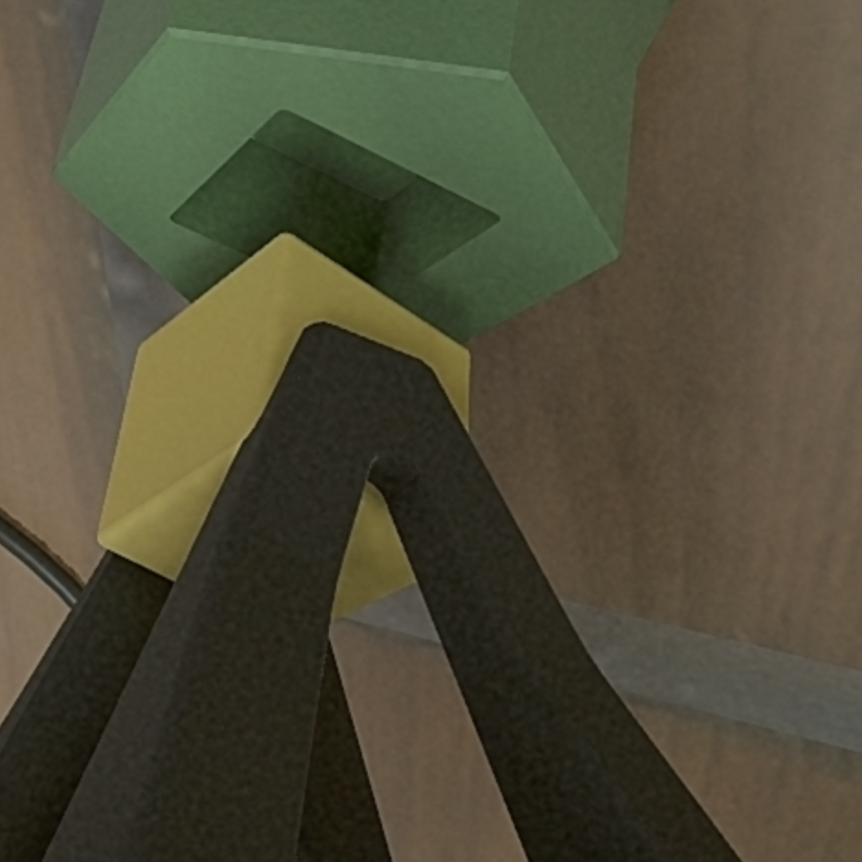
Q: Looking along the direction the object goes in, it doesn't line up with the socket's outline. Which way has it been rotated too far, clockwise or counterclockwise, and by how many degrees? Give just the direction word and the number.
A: clockwise 8.3
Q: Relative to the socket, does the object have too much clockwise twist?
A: Yes.
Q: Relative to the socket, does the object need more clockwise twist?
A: No.
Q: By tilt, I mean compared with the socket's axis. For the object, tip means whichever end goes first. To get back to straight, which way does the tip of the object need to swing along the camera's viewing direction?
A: Toward the camera
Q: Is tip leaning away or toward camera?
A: away
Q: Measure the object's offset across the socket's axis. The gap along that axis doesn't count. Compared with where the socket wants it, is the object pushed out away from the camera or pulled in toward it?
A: Pushed out
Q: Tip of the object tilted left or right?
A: Left
